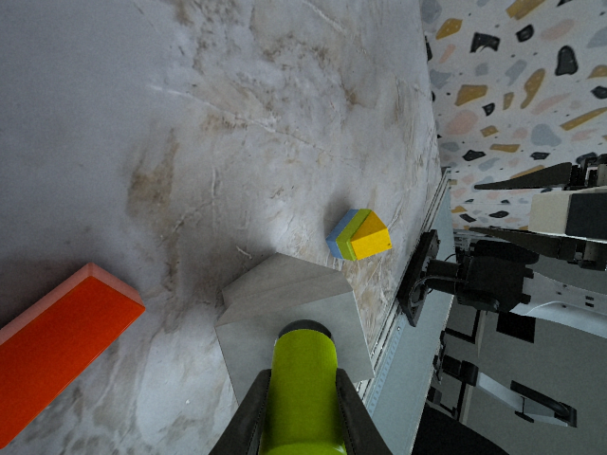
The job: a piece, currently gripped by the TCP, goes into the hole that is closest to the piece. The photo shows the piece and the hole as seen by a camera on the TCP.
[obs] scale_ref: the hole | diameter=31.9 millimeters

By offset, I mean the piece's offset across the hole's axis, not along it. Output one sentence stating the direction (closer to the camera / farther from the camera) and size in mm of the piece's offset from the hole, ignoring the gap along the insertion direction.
The piece is 7.1 mm closer to the camera.
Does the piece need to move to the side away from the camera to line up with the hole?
Yes
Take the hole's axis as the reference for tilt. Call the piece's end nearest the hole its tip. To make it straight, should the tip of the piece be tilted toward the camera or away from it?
The tip should be tilted 20.4° away from the camera.
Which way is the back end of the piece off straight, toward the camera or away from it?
Away from the camera, by 20.4°.
